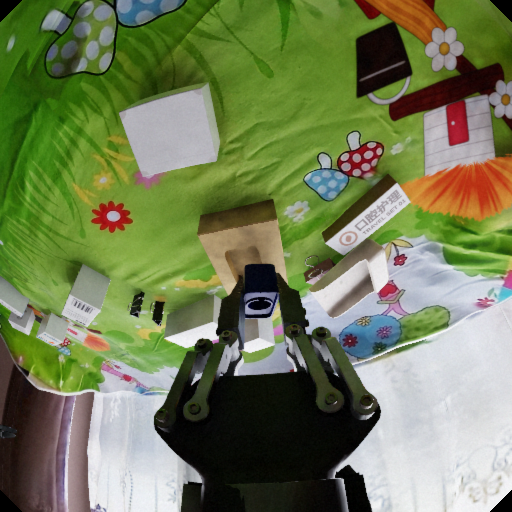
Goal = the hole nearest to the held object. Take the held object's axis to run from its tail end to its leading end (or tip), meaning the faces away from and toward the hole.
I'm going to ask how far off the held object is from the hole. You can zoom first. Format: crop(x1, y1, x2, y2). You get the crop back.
crop(190, 210, 300, 320)
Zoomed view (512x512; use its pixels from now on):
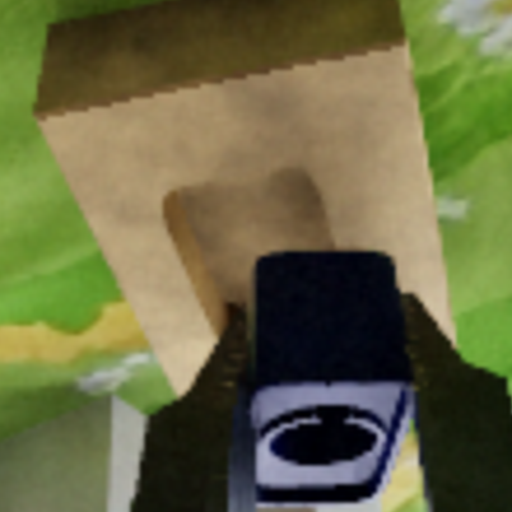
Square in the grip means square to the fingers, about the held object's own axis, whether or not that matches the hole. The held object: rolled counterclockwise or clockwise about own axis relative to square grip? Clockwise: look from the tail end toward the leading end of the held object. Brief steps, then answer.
Across its leading end, its midline runs from (245, 321) to (380, 319)
Square in the fingers, that would run from (246, 327) to (381, 313)
So it's rolled about 11° clockwise
Final answer: clockwise
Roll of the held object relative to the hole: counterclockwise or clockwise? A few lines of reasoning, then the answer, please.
Across its leading end, its midline runs from (245, 321) to (380, 319)
Matched to the hole, that would run from (247, 330) to (380, 310)
So it's rolled about 15° clockwise
Final answer: clockwise
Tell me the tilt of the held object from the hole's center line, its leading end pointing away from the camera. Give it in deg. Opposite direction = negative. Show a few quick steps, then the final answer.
Leading end at (313, 320)
20 mm back along its center line: (321, 425)
If it were straight, that would be at (322, 419)
The difference has a component of 7.1 px farther from the camera
At about 3.26 px/mm, that's 7.1 / 3.26 = 2.2 mm
Its tail end leans asin(2.2 / 20) = 6° that way, so its leading end points closer to the camera
Final answer: -6
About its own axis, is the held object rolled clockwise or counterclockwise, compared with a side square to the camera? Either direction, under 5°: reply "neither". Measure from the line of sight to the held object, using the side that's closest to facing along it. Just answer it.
clockwise
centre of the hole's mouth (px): (264, 272)
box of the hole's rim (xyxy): [151, 162, 360, 362]
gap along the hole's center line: 11.8 mm
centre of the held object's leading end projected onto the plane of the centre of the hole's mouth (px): (309, 268)
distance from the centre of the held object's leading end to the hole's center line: 8.0 mm
